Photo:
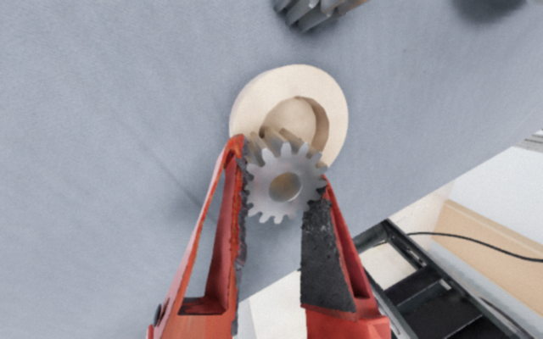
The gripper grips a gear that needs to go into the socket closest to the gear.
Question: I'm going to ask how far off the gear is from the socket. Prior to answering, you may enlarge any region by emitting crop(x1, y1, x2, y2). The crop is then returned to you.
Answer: crop(170, 60, 370, 260)
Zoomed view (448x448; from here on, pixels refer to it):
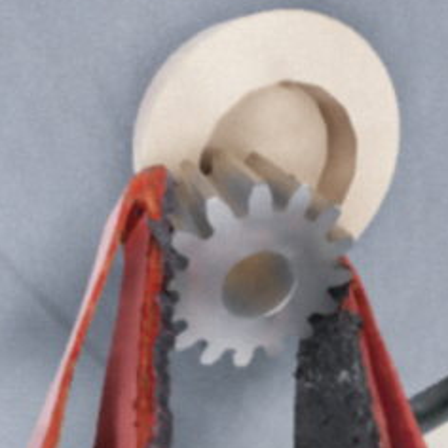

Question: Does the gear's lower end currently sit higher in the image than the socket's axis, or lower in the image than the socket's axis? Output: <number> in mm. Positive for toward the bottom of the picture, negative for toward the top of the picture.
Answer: 12.1

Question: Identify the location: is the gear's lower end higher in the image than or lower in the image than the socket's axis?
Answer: Lower

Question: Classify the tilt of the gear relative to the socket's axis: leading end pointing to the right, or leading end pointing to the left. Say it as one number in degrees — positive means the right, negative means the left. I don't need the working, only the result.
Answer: 1
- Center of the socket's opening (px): (282, 174)
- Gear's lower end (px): (224, 231)
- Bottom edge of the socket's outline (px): (276, 250)
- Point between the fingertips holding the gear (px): (240, 224)
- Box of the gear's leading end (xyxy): [139, 148, 299, 300]
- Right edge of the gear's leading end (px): (300, 221)
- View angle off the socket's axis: 31°
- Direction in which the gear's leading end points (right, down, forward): [-0.28, -0.46, 0.84]

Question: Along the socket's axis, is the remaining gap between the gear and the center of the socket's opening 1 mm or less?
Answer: No
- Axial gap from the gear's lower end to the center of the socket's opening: 3.8 mm
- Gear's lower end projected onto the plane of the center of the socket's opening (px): (219, 225)
